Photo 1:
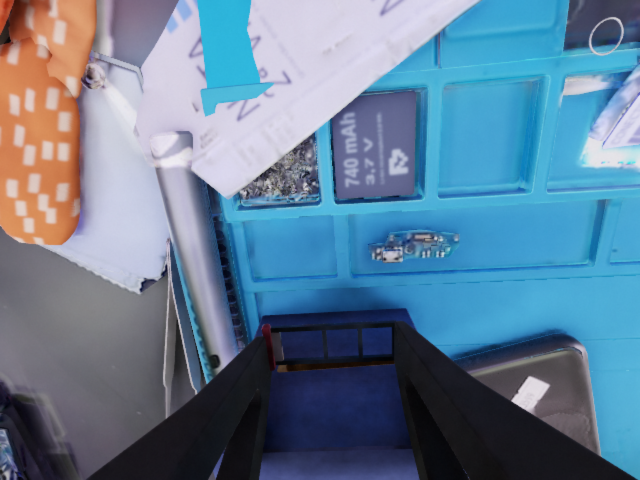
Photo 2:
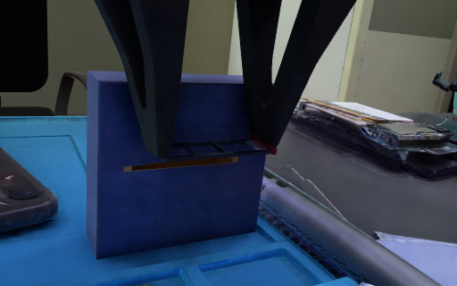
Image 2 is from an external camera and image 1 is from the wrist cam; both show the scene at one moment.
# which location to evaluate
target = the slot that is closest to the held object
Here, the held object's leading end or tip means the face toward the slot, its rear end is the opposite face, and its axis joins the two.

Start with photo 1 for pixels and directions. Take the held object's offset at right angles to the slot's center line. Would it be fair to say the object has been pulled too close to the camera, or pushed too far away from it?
pulled
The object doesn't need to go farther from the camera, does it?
Yes, it does.
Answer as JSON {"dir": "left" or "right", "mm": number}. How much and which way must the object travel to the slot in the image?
{"dir": "right", "mm": 3.3}
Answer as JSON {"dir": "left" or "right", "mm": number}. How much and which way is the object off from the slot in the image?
{"dir": "left", "mm": 3.3}
